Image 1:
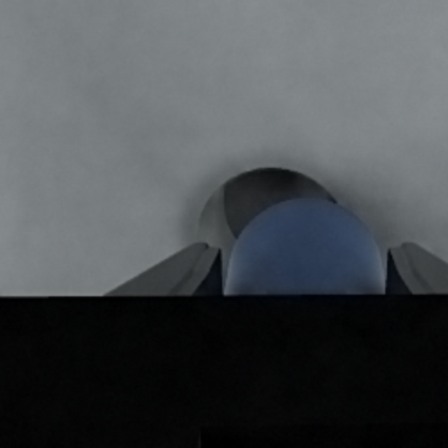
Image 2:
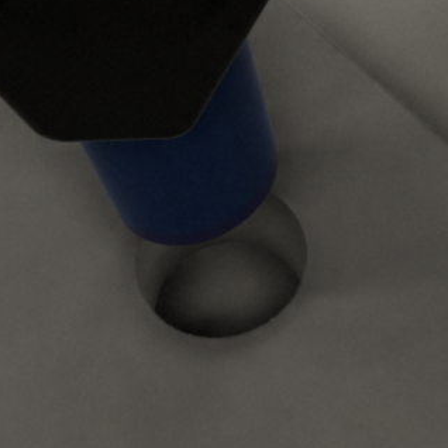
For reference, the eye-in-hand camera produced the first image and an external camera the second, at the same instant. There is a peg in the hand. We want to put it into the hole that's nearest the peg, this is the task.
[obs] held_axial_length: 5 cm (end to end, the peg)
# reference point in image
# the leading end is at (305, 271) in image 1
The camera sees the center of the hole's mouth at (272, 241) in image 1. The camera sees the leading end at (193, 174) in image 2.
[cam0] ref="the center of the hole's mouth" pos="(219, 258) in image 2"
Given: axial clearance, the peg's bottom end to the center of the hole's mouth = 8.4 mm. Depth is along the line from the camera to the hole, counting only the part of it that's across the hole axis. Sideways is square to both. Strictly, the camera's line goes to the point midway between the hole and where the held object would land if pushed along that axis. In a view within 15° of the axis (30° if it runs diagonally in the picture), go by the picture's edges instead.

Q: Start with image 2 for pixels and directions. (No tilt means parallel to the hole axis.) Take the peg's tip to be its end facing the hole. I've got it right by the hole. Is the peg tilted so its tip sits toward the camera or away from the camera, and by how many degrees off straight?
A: Tip toward the camera, 7°
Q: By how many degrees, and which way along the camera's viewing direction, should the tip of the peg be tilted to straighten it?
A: 7° away from the camera
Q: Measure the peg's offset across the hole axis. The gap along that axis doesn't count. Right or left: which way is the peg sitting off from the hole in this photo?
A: left
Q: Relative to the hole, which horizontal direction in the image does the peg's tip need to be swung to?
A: Left
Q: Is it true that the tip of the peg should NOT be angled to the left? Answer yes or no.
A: no
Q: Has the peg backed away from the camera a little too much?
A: Yes
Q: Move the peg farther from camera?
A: No
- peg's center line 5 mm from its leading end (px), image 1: (305, 284)
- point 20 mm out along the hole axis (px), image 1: (235, 309)
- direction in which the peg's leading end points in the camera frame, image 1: [-0.13, -0.07, 0.99]
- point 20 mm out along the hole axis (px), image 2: (199, 154)
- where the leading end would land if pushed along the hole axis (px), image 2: (202, 216)
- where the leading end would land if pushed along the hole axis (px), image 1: (318, 244)
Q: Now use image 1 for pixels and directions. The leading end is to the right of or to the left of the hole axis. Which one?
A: right
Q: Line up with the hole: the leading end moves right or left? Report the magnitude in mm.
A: left, 4.6 mm
